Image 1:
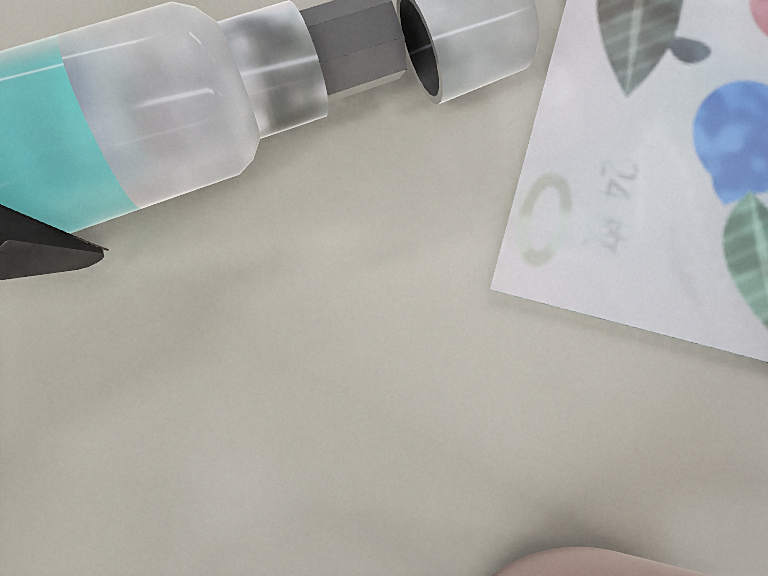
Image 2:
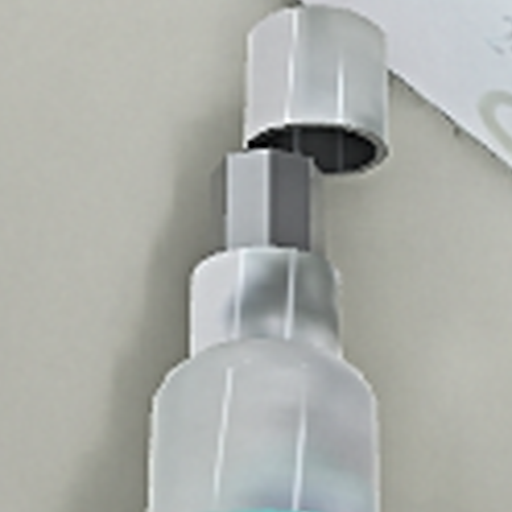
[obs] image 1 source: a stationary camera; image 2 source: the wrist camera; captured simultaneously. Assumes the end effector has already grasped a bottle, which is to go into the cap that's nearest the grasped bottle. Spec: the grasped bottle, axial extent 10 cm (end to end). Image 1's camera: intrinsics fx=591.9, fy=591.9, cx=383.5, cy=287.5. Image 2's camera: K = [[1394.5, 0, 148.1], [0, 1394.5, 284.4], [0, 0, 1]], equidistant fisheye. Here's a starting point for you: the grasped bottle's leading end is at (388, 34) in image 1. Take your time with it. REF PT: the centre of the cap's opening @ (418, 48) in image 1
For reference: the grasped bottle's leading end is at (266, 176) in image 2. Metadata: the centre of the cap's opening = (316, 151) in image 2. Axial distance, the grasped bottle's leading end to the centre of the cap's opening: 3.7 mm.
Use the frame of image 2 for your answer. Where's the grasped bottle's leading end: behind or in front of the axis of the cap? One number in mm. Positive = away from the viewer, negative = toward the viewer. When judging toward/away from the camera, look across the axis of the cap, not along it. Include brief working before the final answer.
Image 2: leading end at (266, 176), cap at (316, 151)
Image 1: leading end at (388, 34), cap at (418, 48)
Let g be the gap along the axis, d the offset away from image 2's camera, and s the offset to the right in image 2
s ≈ -8.7 mm
In image 2 it looks 4.4 mm out along the axis: 0.92 g + 0.4 d + 0.01 s = 4.4
In image 1 it looks -5.2 mm across the axis (down is positive): 0.61 d + 0.79 s = -5.2
Solving: g = 3.7 mm, d = 2.7 mm
Final answer: +2.7
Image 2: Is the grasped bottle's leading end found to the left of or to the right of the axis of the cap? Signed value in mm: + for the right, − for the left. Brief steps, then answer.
Leading end at (266, 176), cap at (316, 151)
Gap along the axis ≈ 3.7 mm
Pushed straight in, it lands at (267, 156)
Its miss has a component of 49.6 px to the left
Scale that way ≈ 5.72 px/mm
Offset = 49.6 / 5.72 = 8.7 mm
Final answer: -8.7
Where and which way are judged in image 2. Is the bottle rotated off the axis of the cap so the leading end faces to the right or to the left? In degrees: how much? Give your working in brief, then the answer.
Leading end at (266, 176)
50 mm back along its center line: (264, 450)
If it were straight, that would be at (259, 459)
The difference has a component of 5.8 px to the right
At about 6.16 px/mm, that's 5.8 / 6.16 = 0.9 mm
Its back end leans asin(0.9 / 50) = 1° that way, so its leading end points to the left
Final answer: 1° left
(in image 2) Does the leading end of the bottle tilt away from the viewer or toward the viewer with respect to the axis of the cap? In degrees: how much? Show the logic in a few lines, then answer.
If it were straight, the bottle would be seen about 68° from end-on
It's seen about 61° from end-on
Its back end leans 68 - 61 = 7° toward the viewer, so its leading end points away from the viewer
Final answer: 7° away
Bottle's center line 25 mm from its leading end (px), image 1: (285, 67)
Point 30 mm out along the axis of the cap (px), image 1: (291, 99)
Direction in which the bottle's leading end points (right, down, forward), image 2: [0.04, -0.91, 0.41]
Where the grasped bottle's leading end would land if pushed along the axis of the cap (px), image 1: (403, 28)
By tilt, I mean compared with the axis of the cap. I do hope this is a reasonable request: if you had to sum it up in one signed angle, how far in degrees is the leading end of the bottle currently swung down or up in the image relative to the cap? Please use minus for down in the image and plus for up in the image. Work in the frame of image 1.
-3°
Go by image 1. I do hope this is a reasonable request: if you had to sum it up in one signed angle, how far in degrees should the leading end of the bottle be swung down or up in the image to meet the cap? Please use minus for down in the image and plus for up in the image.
+3°
